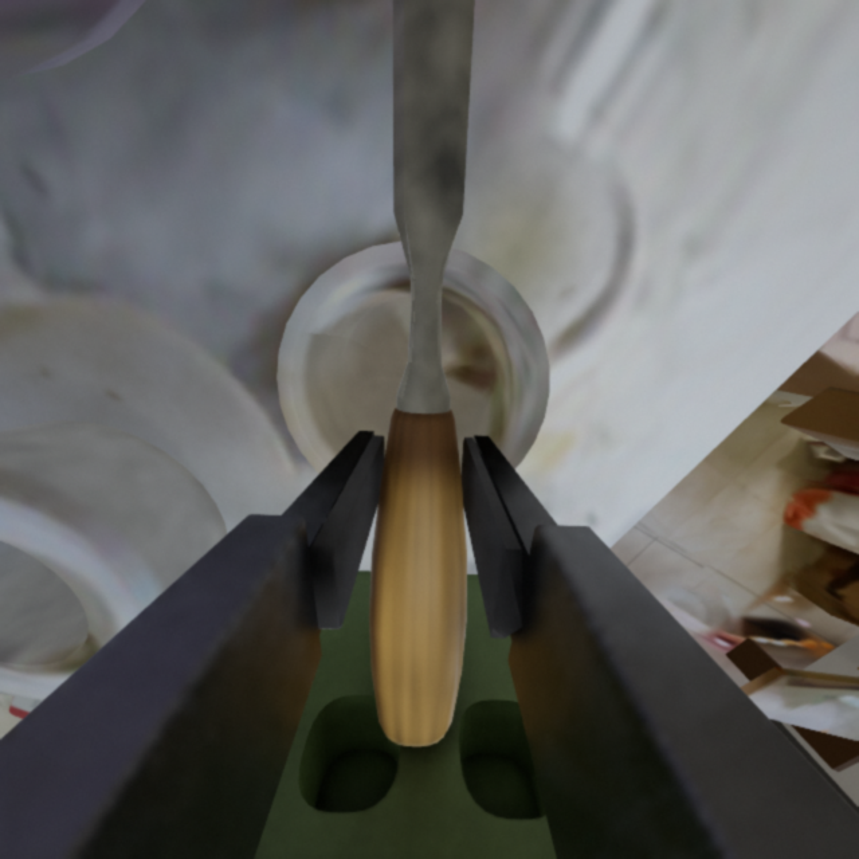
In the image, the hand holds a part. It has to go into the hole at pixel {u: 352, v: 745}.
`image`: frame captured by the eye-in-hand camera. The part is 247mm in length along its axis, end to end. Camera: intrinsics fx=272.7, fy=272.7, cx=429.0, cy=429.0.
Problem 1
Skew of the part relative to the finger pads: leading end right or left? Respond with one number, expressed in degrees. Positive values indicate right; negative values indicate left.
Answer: +1
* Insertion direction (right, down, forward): [-0.03, 0.95, 0.32]
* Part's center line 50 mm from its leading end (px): [418, 589]
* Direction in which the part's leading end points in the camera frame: [-0.03, 0.97, 0.25]
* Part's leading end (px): [415, 710]
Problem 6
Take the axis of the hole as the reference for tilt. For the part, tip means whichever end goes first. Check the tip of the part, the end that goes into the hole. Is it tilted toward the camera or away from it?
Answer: Toward the camera
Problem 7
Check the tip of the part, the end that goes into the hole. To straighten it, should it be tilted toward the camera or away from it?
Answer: Away from it
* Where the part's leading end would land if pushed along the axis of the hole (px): [415, 725]
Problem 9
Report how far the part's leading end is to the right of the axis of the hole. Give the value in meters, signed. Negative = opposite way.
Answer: +0.0211
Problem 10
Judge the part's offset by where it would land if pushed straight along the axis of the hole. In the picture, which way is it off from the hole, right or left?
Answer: right
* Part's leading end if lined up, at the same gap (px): [351, 730]
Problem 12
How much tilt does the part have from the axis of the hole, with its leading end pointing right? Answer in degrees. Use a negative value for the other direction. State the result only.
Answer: -1
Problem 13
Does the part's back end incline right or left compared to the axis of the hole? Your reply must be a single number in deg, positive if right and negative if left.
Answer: +1
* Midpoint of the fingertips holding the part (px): [422, 460]
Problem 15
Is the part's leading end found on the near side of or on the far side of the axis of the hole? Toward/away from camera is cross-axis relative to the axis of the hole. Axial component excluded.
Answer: Far side
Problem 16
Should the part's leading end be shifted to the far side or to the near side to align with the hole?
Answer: Near side
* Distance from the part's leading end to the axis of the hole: 0.0212 m
